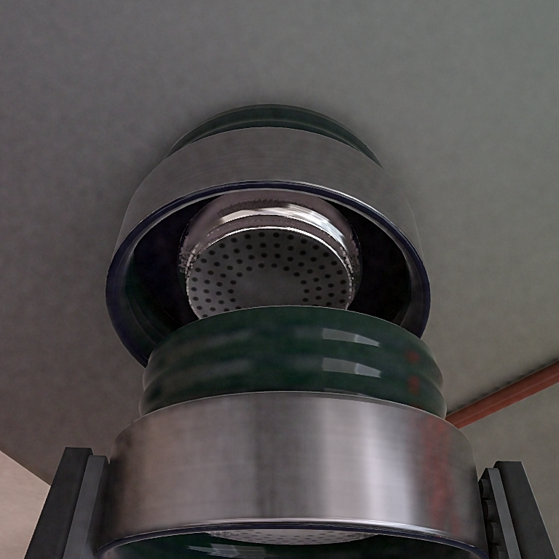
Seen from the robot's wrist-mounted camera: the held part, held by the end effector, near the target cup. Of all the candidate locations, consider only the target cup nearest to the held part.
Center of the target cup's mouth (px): x=268, y=315
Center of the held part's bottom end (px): x=292, y=375
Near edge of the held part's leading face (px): x=296, y=303
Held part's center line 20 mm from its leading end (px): x=291, y=471
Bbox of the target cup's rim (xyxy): [115, 190, 421, 406]
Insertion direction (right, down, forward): [0.01, -0.68, 0.73]
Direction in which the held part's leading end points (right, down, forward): [0.01, -0.84, 0.54]
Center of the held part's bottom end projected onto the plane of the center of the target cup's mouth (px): x=291, y=341

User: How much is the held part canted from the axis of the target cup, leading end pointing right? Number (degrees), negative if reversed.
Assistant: 0

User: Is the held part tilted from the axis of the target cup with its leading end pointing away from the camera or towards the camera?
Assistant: Towards

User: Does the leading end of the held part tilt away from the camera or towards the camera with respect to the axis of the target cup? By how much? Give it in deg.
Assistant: 15° towards

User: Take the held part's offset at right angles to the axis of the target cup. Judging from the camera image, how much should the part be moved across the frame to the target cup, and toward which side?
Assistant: 5.2 mm toward the left

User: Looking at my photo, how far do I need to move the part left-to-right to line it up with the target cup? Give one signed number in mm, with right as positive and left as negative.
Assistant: -5.2 mm

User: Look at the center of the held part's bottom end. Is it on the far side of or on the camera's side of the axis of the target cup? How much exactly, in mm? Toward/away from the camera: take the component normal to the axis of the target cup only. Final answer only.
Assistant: 7.9 mm to the far side

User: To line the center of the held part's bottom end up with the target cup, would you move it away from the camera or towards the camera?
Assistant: Towards
